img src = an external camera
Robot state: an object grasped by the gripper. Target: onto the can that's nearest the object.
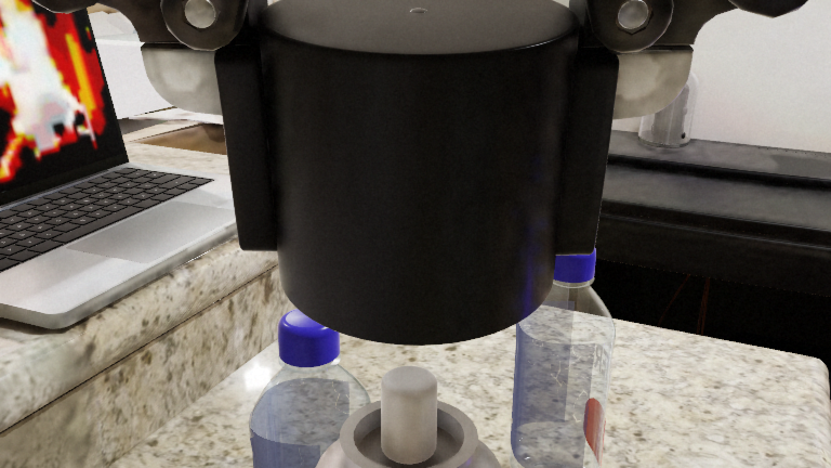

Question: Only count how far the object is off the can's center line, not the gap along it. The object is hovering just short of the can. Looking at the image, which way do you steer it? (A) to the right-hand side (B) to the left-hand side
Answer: B

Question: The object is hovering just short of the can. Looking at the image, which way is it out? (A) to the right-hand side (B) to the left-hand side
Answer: A

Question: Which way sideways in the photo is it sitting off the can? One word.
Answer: right

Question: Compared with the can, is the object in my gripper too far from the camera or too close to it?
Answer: It's too close to the camera.

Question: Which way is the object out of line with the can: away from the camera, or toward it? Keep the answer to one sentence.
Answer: It is out of line toward the camera.

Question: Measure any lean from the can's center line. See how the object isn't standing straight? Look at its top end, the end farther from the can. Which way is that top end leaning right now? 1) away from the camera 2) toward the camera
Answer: 2
